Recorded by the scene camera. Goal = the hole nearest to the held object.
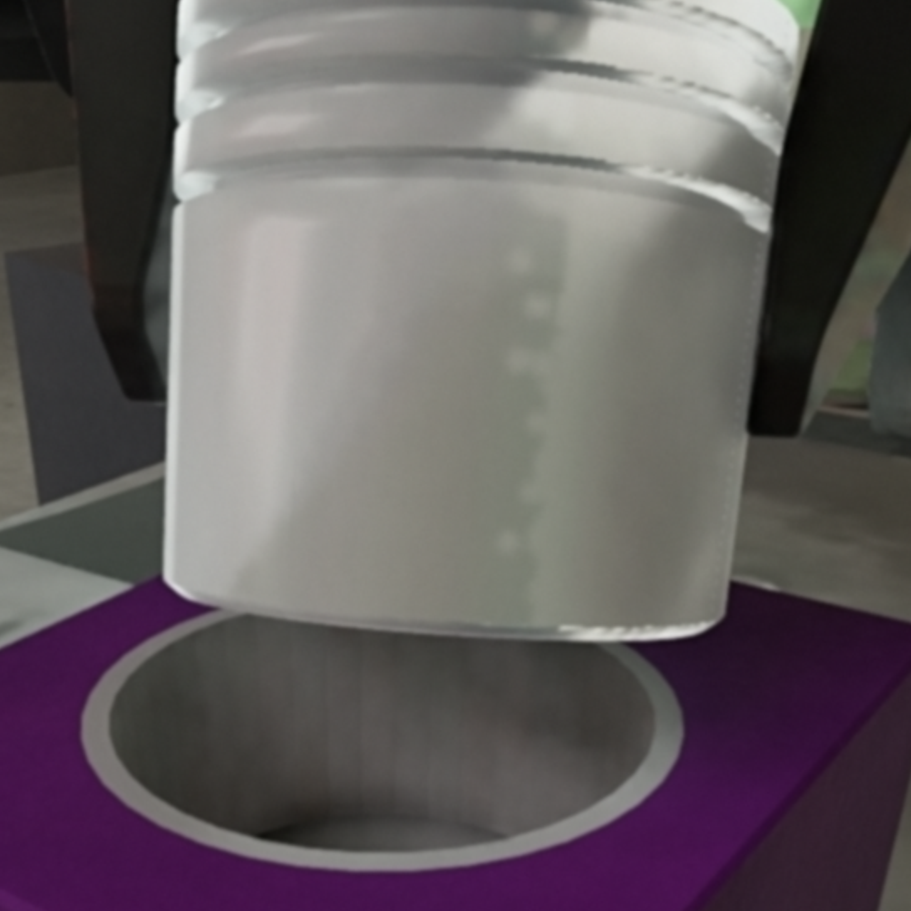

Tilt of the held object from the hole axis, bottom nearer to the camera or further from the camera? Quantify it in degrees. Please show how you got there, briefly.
If it were straight, the held object would be seen about 67° from end-on
It's seen about 85° from end-on
Its top leans 85 - 67 = 18° further from the camera, so its bottom points nearer to the camera
=> nearer, 18°
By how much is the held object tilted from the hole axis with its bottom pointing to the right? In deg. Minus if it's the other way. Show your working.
Bottom at (440, 604)
30 mm back along its center line: (471, 206)
If it were straight, that would be at (450, 204)
The difference has a component of 24.7 px to the right
At about 13.77 px/mm, that's 24.7 / 13.77 = 1.8 mm
Its top leans asin(1.8 / 30) = 3° that way, so its bottom points to the left
=> -3
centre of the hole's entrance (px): (380, 703)
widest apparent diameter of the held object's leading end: 558 px
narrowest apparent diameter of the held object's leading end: 54 px
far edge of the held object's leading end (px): (431, 582)
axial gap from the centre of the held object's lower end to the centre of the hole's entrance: 9.0 mm
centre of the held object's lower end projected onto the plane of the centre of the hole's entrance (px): (437, 703)
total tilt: 18°
